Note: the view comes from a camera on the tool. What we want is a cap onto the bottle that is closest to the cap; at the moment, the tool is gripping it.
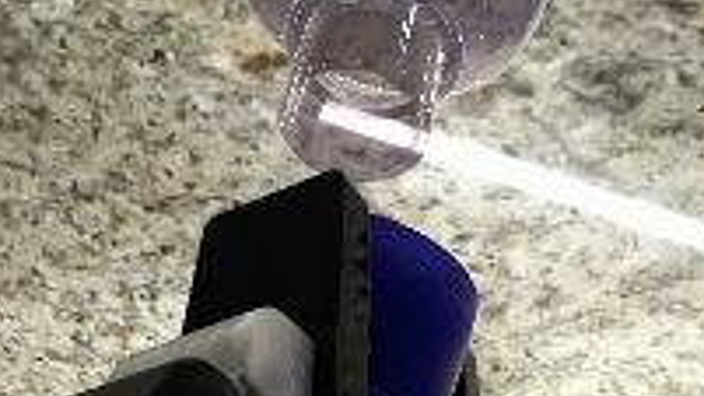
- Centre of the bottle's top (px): (353, 124)
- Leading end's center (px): (374, 275)
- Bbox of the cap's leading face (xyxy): [274, 206, 478, 336]
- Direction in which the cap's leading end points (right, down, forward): [0.31, -0.67, 0.68]
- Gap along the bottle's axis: 25 mm
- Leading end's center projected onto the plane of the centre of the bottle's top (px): (397, 155)

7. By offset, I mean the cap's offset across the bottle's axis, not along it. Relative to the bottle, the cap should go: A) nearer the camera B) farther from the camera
A

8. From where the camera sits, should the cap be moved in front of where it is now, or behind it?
in front

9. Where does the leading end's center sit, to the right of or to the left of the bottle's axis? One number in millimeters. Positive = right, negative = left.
8

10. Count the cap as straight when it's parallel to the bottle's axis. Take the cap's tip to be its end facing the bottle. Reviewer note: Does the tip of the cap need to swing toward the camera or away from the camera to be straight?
The tip needs to swing 10° away from the camera.

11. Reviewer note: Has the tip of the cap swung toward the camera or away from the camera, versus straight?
The tip has swung 10° toward the camera.

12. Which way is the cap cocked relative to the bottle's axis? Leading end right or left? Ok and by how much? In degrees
8° right

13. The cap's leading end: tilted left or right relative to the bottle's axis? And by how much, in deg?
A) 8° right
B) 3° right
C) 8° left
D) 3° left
A
